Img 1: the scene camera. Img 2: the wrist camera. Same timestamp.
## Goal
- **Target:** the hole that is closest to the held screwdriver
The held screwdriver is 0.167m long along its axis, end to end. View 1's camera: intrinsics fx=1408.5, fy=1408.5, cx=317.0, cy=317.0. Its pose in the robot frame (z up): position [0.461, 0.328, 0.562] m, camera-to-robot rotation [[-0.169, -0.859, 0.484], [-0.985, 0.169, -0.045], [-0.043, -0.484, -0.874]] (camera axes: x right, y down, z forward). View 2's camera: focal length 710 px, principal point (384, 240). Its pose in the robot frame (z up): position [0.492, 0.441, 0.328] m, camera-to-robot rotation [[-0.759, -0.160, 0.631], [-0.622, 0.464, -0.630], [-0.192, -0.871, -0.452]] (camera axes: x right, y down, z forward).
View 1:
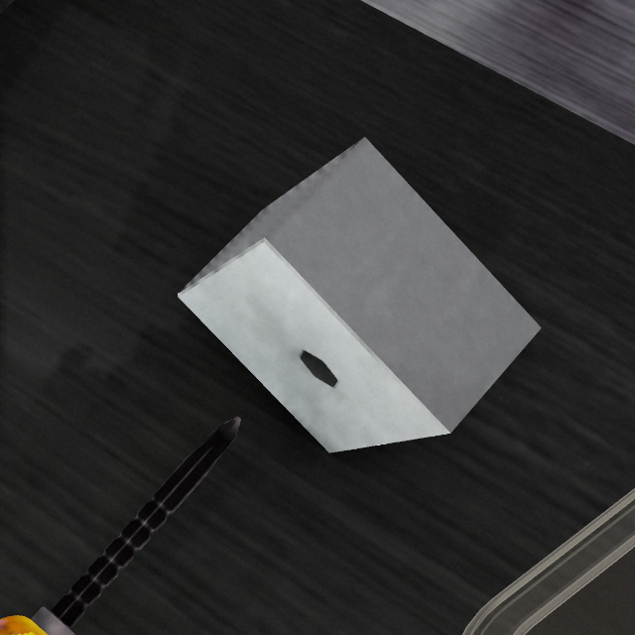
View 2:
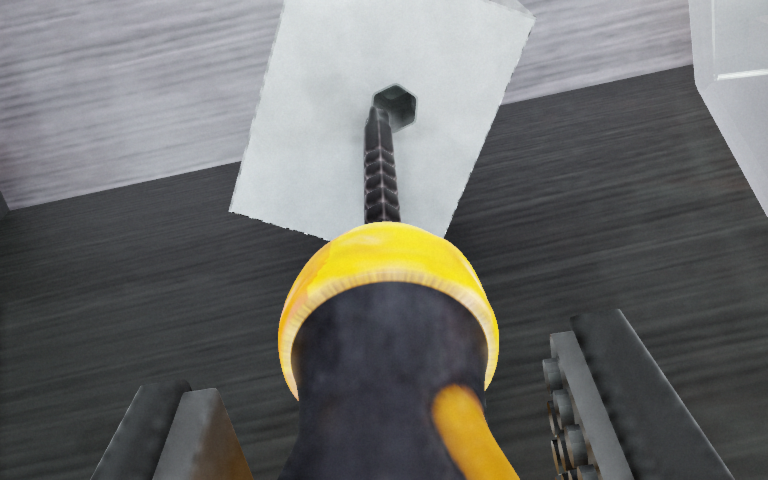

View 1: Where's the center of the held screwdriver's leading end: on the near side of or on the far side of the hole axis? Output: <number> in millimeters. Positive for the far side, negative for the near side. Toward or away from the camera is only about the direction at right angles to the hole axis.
-5.7
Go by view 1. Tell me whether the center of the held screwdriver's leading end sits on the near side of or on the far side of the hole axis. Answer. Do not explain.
near side
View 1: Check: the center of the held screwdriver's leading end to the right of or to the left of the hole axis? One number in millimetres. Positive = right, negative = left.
-5.4
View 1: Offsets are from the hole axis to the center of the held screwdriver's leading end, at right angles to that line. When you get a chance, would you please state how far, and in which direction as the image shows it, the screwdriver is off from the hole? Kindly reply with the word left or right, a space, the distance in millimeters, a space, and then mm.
left 5.4 mm
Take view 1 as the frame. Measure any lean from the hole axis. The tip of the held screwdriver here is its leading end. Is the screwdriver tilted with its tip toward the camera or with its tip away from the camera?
It's tilted 4° with its tip toward the camera.
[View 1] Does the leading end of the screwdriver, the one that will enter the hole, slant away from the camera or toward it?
toward
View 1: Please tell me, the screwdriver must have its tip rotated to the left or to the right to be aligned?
To the right.
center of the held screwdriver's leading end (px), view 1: (239, 417)
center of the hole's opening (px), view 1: (318, 368)
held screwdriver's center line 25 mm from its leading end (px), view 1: (162, 504)
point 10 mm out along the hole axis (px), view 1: (289, 399)
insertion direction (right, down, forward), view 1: [0.65, -0.68, 0.35]
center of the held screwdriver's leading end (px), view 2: (376, 110)
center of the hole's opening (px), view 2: (394, 108)
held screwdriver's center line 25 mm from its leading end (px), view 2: (379, 159)
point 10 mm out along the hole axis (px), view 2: (395, 121)
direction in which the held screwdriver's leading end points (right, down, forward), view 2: [-0.03, -0.52, 0.86]
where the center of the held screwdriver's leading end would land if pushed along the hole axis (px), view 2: (376, 82)
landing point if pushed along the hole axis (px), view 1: (306, 346)
